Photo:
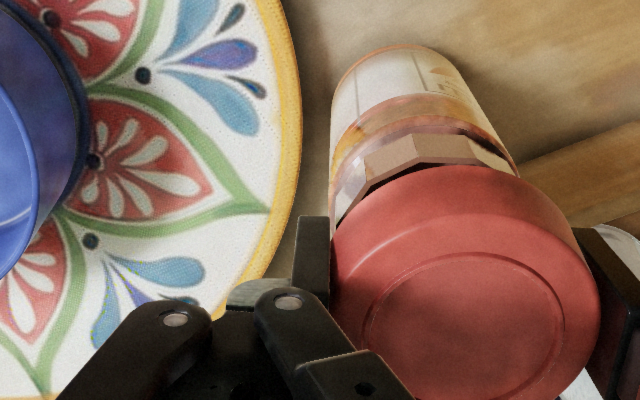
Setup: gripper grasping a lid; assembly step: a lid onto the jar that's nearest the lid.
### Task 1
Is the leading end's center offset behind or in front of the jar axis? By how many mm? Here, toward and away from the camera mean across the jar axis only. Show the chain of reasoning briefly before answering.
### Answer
Leading end at [448, 279], jar at [437, 253]
Gap along the axis ≈ 11.7 mm
Pushed straight on, it lands at [440, 254]
Its miss has a component of 2.0 px away from the viewer
Scale that way ≈ 3.7 px/mm
Offset = 2.0 / 3.7 = 0.5 mm
Answer: 0.5 mm behind
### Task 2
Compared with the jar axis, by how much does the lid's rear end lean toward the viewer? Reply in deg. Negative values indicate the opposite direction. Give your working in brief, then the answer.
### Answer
Leading end at [448, 279]
20 mm back along its center line: [463, 337]
If it were straight, that would be at [464, 330]
The difference has a component of 6.4 px away from the viewer
At about 4.23 px/mm, that's 6.4 / 4.23 = 1.5 mm
Its rear end leans asin(1.5 / 20) = 4° that way, so its leading end points toward the viewer
Answer: -4
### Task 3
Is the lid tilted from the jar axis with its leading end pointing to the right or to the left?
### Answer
Right
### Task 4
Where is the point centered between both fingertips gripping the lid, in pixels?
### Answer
[438, 252]
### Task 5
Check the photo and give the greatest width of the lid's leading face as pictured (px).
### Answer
257
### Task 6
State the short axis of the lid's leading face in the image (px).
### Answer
208
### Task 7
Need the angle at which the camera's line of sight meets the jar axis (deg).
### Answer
29
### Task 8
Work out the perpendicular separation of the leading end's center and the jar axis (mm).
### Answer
0.9
